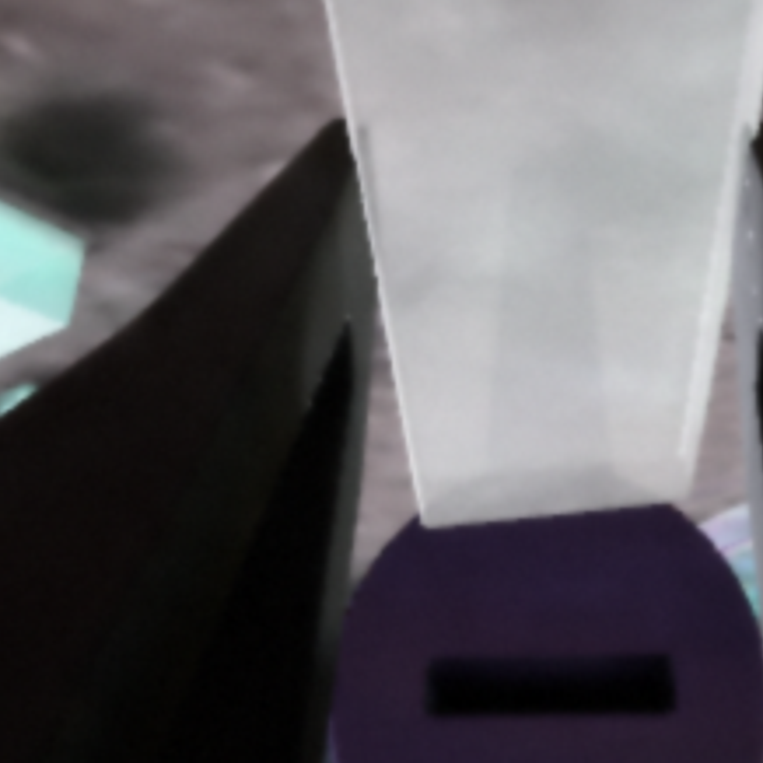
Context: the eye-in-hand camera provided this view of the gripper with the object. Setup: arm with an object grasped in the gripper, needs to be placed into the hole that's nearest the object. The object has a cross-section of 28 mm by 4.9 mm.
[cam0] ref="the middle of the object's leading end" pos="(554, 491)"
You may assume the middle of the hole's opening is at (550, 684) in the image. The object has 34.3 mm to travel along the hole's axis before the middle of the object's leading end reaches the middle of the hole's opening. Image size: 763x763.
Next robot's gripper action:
Turn the object 5° clockwise, as seen from its tail end. Move the object 9.8 mm toward the viewer. Then slide it straight in.
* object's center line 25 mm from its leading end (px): (555, 394)
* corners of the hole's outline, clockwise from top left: (426, 657), (673, 654), (676, 712), (423, 716)
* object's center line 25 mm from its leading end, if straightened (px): (556, 392)
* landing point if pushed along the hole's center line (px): (553, 596)
